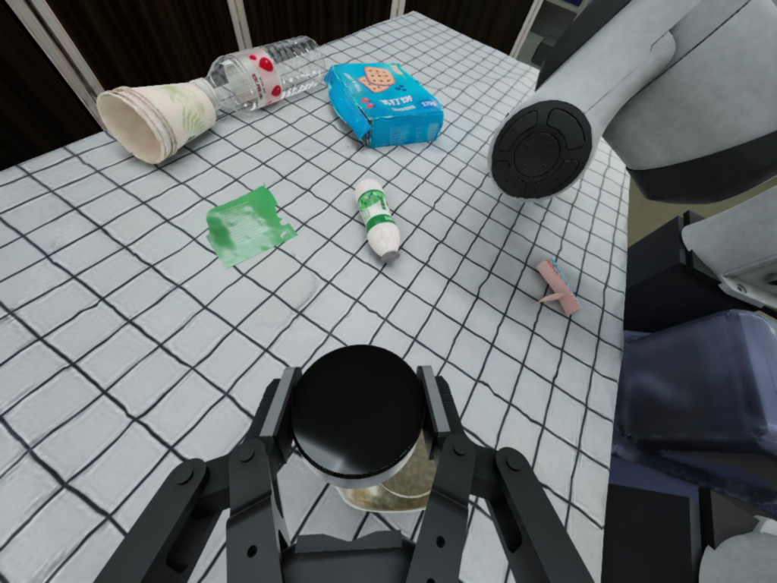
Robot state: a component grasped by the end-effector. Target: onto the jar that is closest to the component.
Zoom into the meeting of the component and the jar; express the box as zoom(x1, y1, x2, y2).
zoom(150, 203, 530, 583)
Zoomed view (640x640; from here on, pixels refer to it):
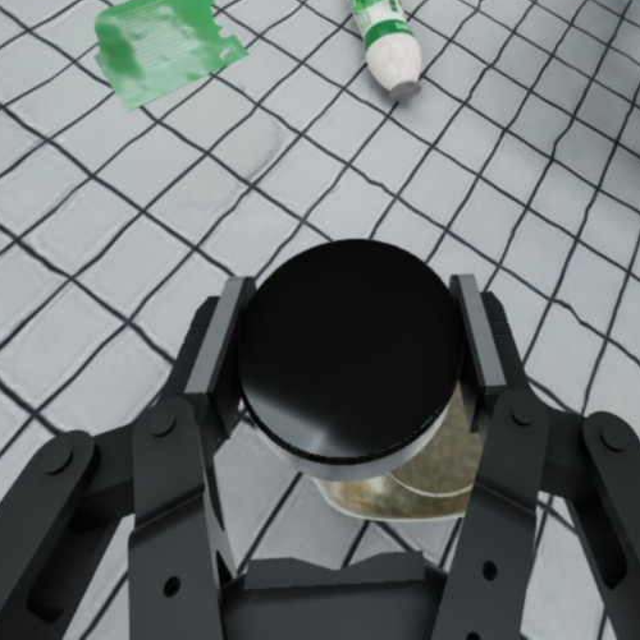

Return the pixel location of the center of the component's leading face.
[353, 355]

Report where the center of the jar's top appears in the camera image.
[439, 401]

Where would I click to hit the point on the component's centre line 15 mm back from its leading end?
[352, 333]

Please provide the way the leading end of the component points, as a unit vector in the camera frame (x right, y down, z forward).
[-0.05, 0.74, 0.67]

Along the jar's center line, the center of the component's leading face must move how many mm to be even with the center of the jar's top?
Can't tell exactly from nearly end-on: roughly 11 to 29 mm. A side view would settle it.

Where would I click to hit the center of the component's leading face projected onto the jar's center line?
[455, 402]

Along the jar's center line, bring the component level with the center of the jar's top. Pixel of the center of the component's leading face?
[348, 360]

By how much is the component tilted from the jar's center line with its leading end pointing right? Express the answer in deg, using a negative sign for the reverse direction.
+6

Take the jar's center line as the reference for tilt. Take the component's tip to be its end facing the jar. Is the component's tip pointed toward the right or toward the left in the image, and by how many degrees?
Toward the right, 6°

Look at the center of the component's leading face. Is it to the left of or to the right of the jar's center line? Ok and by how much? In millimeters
left, 32 mm

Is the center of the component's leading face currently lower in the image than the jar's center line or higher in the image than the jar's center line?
higher

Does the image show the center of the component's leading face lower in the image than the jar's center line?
no

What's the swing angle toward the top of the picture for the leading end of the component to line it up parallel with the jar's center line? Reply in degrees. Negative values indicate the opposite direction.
+19

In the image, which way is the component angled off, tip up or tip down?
Tip down
